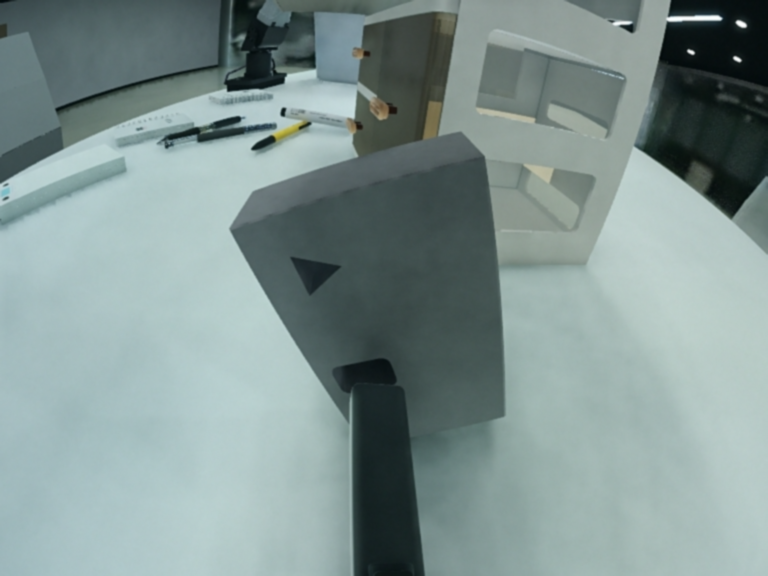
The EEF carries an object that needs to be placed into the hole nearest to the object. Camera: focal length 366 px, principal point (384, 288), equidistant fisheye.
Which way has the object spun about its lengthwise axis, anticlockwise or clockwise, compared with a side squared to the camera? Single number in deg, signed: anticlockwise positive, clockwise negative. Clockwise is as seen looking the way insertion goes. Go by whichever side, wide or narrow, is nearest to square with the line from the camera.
-8.5

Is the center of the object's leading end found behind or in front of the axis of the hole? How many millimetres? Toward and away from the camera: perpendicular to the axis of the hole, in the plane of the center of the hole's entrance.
in front, 2.1 mm

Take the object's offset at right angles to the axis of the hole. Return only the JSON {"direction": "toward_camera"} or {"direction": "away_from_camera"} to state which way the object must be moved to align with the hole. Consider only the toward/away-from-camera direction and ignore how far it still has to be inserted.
{"direction": "away_from_camera"}

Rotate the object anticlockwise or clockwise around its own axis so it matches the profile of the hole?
anticlockwise

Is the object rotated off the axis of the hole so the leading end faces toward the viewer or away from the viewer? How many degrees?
away, 0.9 degrees
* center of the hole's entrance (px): (364, 376)
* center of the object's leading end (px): (376, 391)
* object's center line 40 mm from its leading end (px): (385, 549)
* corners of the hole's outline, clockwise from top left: (328, 368), (387, 356), (399, 384), (344, 394)
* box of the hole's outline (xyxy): [328, 356, 399, 394]
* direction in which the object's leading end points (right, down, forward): [-0.05, -0.60, 0.80]
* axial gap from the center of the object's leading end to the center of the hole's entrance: 6.6 mm
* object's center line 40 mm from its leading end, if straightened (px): (383, 550)
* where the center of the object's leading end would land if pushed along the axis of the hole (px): (375, 371)
